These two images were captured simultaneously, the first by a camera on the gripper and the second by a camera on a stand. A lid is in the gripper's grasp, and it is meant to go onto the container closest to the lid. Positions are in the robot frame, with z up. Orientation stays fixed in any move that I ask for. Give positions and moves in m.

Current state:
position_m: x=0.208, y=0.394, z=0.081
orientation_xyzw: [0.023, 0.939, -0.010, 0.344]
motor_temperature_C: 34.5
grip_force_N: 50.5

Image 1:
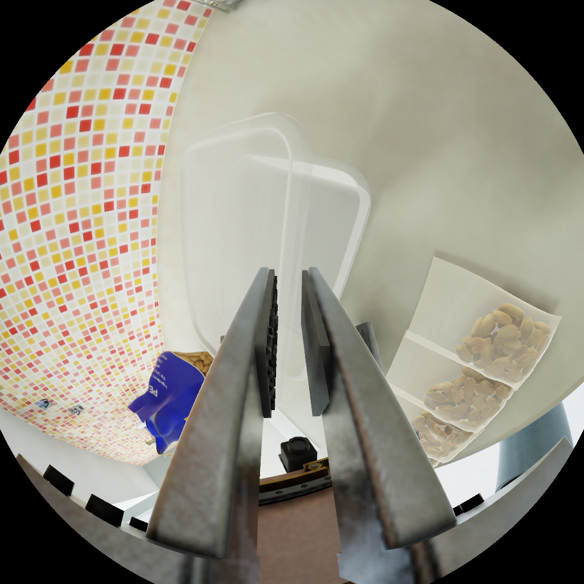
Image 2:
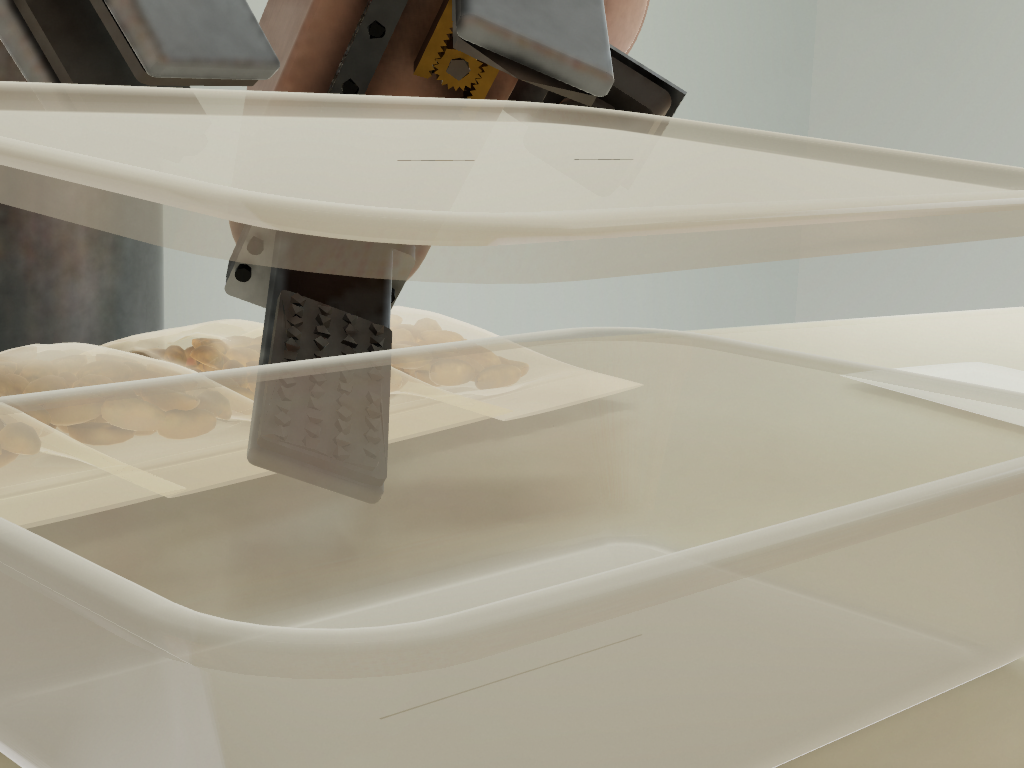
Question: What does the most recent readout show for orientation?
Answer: [0.023, 0.939, -0.010, 0.344]

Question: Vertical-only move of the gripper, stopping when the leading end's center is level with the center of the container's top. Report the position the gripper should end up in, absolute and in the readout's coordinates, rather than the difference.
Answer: x=0.208, y=0.394, z=0.045

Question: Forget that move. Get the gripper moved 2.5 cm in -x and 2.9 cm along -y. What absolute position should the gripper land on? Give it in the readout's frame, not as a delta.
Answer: x=0.183, y=0.365, z=0.081
